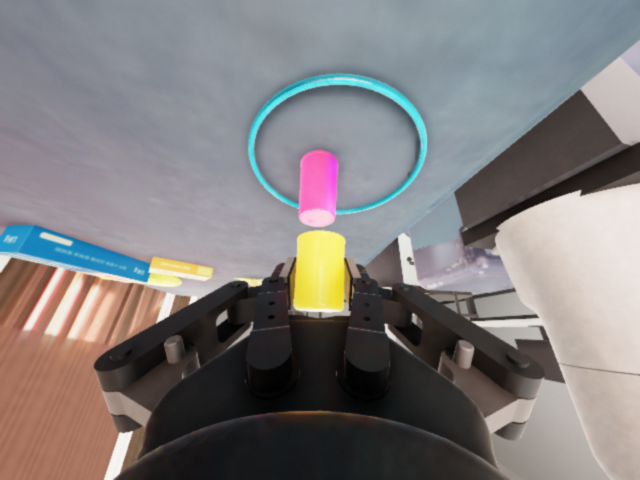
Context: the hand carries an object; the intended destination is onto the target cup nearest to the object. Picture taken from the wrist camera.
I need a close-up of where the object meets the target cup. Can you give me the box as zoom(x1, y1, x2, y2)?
zoom(210, 180, 390, 360)
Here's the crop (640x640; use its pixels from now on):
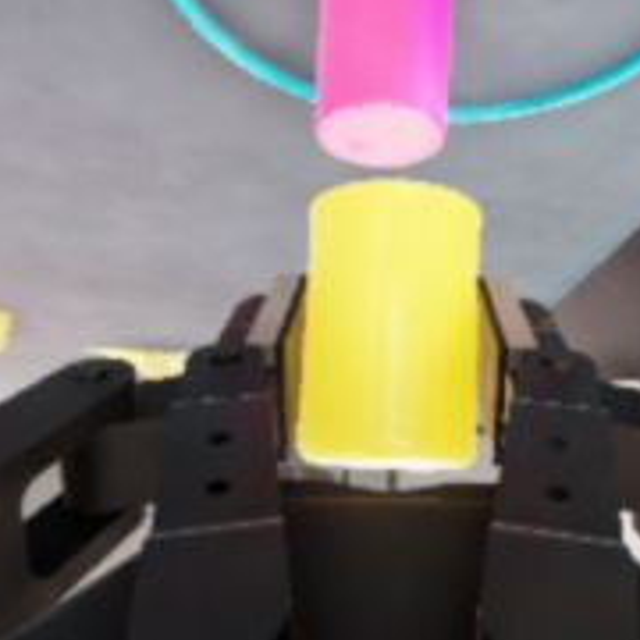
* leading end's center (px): x=395, y=216
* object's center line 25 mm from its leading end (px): x=390, y=328
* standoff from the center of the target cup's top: 14.2 mm
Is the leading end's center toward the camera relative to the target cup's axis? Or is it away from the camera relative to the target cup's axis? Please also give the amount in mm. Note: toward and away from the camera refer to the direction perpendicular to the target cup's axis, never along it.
8.1 mm away
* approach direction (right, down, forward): [0.03, -0.91, 0.40]
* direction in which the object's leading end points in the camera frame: [0.04, -0.92, 0.39]
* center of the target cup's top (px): x=380, y=140
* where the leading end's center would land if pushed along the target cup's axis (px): x=397, y=158
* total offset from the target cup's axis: 8.9 mm
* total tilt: 1.1°
